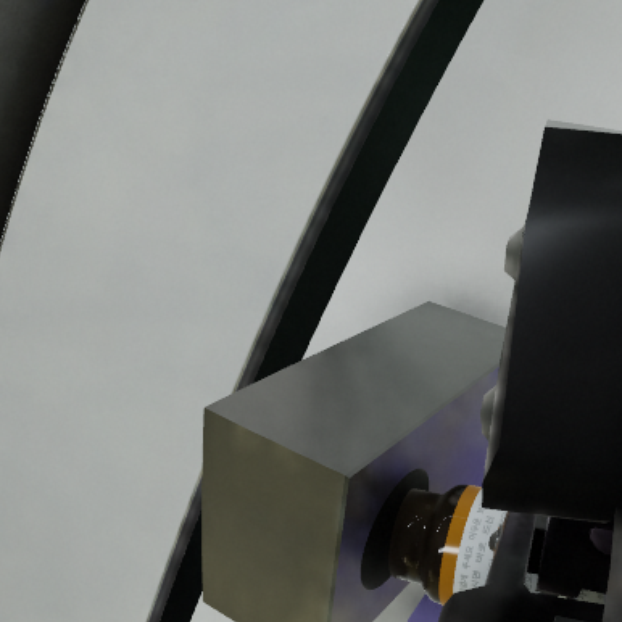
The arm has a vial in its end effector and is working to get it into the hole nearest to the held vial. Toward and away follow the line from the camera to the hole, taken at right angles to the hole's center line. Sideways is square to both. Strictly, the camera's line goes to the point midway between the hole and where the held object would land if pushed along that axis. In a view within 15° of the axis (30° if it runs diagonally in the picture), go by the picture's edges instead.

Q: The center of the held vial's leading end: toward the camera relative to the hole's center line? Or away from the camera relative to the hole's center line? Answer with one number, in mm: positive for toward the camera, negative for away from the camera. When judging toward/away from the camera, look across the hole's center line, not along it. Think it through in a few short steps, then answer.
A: Leading end at (405, 533), hole at (396, 530)
Gap along the axis ≈ 2.8 mm
Pushed straight in, it lands at (393, 527)
Its miss has a component of 4.2 px toward the camera
Scale that way ≈ 1.64 px/mm
Offset = 4.2 / 1.64 = 2.6 mm
Answer: 2.6
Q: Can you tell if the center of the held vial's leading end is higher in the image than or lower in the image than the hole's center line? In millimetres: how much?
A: 0.2 mm higher
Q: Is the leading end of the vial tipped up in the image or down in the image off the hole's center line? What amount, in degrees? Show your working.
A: Leading end at (405, 533)
10 mm back along its center line: (453, 544)
If it were straight, that would be at (449, 553)
The difference has a component of 9.9 px up in the image
At about 5.12 px/mm, that's 9.9 / 5.12 = 1.9 mm
Its rear end leans asin(1.9 / 10) = 11° that way, so its leading end points down in the image
Answer: 11° down
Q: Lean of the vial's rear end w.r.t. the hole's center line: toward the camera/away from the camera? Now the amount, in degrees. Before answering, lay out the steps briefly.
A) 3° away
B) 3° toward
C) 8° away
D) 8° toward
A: Leading end at (405, 533)
10 mm back along its center line: (453, 544)
If it were straight, that would be at (449, 553)
The difference has a component of 0.6 px away from the camera
At about 1.3 px/mm, that's 0.6 / 1.3 = 0.5 mm
Its rear end leans asin(0.5 / 10) = 3° that way, so its leading end points toward the camera
Answer: A
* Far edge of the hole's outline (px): (414, 538)
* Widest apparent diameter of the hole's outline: 132 px
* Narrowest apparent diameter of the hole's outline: 44 px
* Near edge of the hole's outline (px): (375, 519)
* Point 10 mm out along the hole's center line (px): (439, 550)
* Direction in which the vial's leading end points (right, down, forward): [-0.96, -0.17, 0.22]
